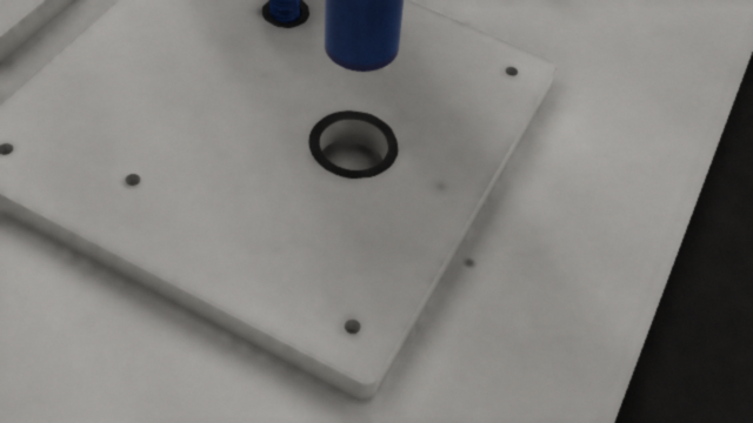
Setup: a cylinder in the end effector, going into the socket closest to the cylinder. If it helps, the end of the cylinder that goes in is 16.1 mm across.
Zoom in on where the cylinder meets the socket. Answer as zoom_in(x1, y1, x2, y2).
zoom_in(200, 0, 440, 240)
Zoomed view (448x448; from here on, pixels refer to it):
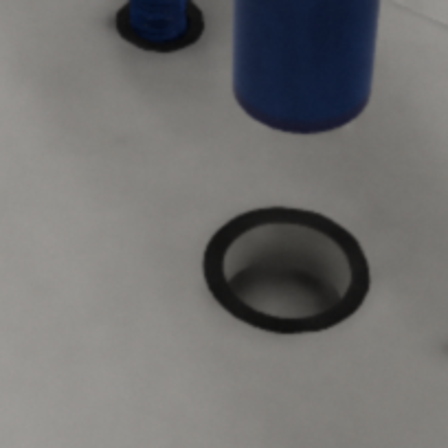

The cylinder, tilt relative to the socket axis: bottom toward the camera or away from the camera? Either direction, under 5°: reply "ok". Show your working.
If it were straight, the cylinder would be seen about 47° from end-on
It's seen about 47° from end-on
Its upper end leans 47 - 47 = 0°
Final answer: ok

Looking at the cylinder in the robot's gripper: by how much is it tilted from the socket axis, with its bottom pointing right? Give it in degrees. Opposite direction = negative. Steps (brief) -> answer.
Bottom at [301, 87]
10 mm back along its center line: [305, 19]
If it were straight, that would be at [310, 19]
The difference has a component of 5.7 px left
At about 9.12 px/mm, that's 5.7 / 9.12 = 0.6 mm
Its upper end leans asin(0.6 / 10) = 3° that way, so its bottom points right
Final answer: +3

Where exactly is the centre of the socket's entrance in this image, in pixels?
[287, 268]

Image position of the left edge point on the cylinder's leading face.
[231, 80]

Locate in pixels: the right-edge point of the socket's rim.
[351, 277]

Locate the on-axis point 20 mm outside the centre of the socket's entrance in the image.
[302, 159]

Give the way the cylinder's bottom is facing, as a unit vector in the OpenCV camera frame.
[-0.05, 0.60, 0.80]

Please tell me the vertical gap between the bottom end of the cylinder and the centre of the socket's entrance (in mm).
32.2

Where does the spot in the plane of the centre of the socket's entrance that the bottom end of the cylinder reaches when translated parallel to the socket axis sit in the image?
[276, 271]
